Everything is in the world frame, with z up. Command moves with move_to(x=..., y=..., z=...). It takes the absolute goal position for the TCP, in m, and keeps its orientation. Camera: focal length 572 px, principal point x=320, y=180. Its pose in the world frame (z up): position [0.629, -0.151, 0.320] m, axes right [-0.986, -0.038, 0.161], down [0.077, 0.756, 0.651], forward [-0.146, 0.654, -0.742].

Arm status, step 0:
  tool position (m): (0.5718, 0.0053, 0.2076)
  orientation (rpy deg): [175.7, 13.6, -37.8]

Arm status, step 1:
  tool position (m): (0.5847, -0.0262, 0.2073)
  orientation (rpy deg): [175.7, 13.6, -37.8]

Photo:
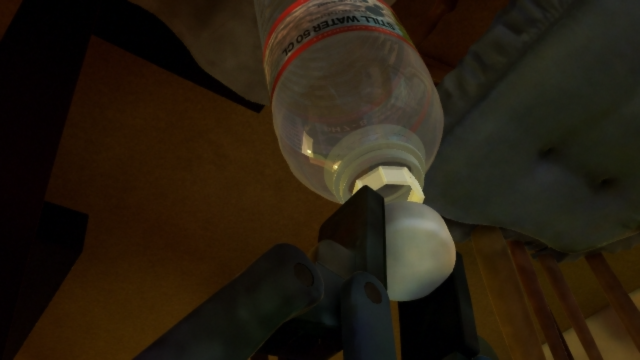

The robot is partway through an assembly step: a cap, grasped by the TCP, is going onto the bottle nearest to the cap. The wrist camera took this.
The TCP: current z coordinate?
0.2073
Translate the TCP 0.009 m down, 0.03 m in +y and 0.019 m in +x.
move_to(x=0.6037, y=0.0038, z=0.1983)
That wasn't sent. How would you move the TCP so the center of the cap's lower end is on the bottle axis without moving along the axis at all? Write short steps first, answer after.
Now at (0.5847, -0.0262, 0.2073)
Move by (-0.0022, 0.0035, 0.0000)
x: 0.5847 - 0.0022 = 0.5825
y: -0.0262 + 0.0035 = -0.0227
z: 0.2073 + 0.0000 = 0.2073
=> move_to(x=0.5825, y=-0.0227, z=0.2073)
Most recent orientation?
[175.7, 13.6, -37.8]
